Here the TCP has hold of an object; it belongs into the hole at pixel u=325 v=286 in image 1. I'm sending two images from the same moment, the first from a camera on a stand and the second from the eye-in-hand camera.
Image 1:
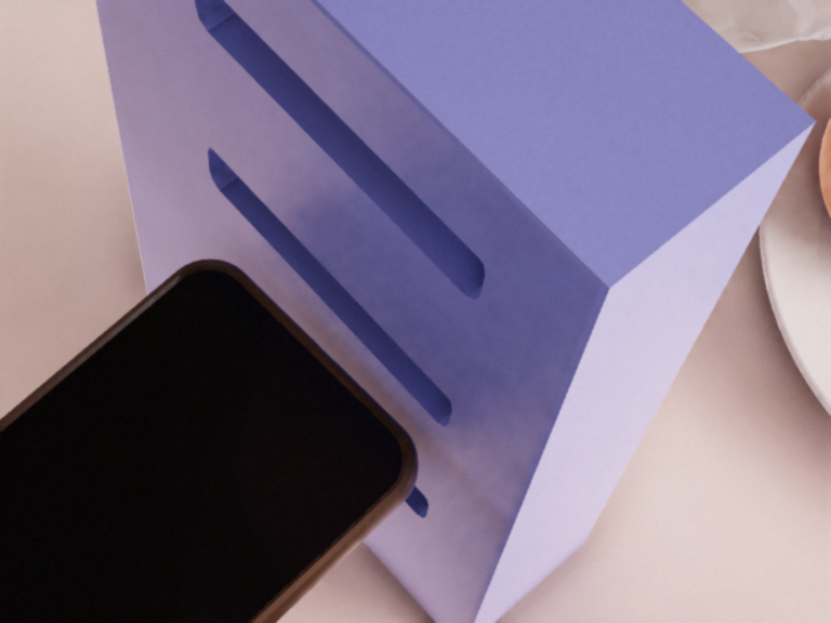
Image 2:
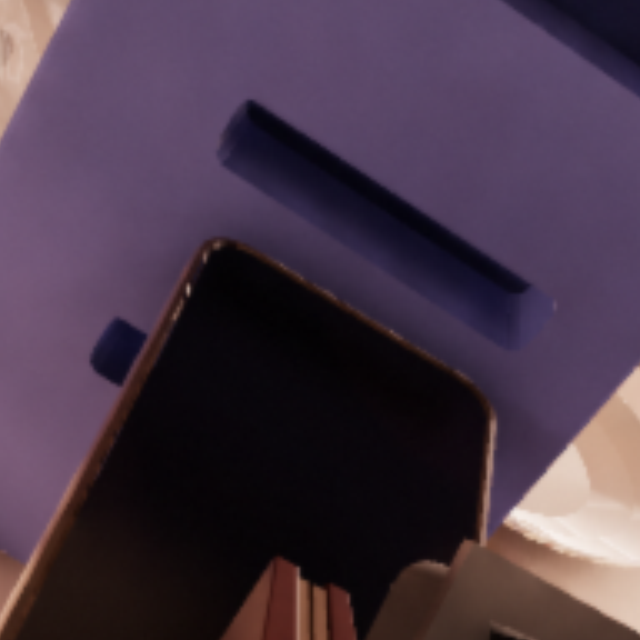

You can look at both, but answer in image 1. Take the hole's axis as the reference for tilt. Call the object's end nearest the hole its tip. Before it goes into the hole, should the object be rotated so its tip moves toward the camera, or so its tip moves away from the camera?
It should be rotated so its tip moves away from the camera.
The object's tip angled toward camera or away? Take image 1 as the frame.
toward
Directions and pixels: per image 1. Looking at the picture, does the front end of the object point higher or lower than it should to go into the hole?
higher
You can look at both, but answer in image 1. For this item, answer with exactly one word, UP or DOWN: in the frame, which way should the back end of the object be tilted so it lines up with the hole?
UP
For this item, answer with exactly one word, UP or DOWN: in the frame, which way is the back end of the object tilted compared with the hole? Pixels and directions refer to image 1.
DOWN
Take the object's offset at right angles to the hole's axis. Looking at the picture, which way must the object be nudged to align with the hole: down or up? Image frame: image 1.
Up
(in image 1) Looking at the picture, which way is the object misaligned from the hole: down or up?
Down
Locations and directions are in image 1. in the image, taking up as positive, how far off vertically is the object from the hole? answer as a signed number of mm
-11 mm
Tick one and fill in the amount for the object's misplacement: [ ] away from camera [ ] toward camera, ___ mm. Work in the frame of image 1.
Away from camera, 19 mm
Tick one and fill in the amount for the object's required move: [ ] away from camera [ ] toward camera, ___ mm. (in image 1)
Toward camera, 19 mm
